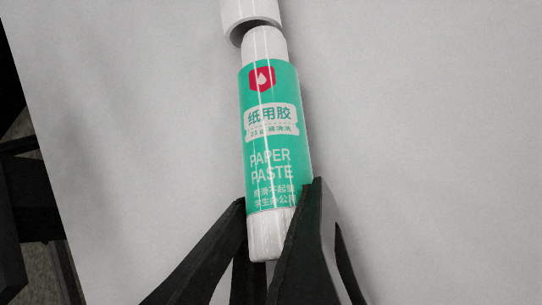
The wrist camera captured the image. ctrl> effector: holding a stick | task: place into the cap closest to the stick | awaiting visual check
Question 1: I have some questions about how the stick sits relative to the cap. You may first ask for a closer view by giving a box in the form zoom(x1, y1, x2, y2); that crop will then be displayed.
zoom(140, 0, 340, 200)
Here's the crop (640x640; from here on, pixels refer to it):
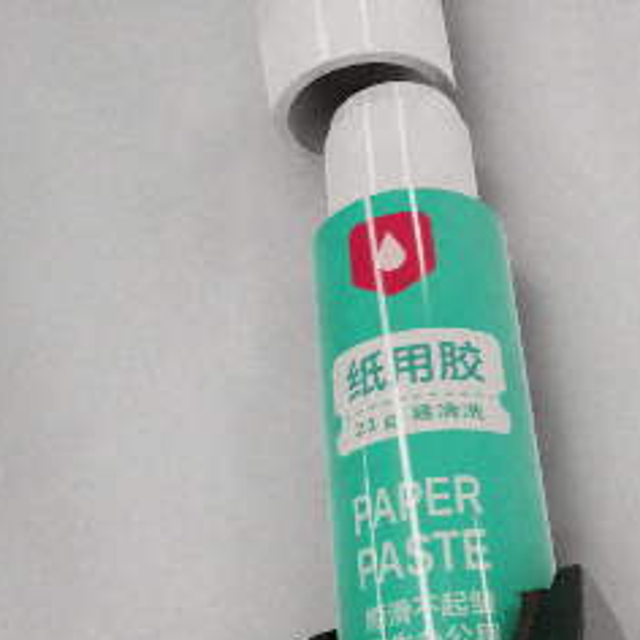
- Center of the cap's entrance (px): [365, 115]
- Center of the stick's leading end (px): [395, 129]
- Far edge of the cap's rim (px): [373, 158]
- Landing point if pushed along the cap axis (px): [392, 112]
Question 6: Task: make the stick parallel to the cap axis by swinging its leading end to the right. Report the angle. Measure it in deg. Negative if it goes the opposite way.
-3
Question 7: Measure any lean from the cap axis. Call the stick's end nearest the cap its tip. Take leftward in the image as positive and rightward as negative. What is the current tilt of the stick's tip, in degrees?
-3°
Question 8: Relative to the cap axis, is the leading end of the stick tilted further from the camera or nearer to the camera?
Further
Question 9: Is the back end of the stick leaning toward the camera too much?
Yes
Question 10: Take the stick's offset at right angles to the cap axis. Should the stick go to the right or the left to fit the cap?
It should go to the left.
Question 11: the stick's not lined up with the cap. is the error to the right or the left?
to the right
